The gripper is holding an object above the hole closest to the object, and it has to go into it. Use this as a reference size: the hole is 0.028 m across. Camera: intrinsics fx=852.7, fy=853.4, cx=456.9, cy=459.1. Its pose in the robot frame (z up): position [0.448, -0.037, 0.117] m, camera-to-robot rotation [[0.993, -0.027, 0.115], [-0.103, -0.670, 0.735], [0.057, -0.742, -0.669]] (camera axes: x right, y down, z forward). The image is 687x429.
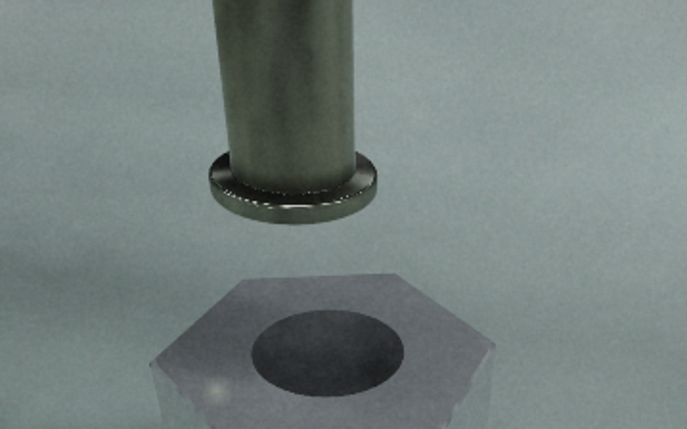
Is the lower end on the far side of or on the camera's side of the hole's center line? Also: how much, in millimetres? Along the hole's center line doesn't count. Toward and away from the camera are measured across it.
far side, 1.8 mm
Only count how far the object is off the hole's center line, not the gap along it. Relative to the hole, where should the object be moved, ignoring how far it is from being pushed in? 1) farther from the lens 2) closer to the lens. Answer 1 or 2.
2
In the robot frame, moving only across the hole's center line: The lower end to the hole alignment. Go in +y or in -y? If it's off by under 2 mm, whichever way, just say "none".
none
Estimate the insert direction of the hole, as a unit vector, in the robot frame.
[0.00, 0.00, -1.00]
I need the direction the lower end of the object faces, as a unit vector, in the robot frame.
[-0.01, -0.01, -1.00]
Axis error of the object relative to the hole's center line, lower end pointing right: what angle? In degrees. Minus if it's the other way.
-1
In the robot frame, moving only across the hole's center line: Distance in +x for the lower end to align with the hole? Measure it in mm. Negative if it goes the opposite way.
4.0
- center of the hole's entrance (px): (328, 350)
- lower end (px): (295, 189)
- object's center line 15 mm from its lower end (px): (289, 93)
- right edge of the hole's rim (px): (403, 347)
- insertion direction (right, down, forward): [-0.06, 0.74, 0.67]
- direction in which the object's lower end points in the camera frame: [-0.07, 0.75, 0.66]
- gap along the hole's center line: 30.6 mm
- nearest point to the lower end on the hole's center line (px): (320, 193)
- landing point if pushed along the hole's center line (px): (306, 346)
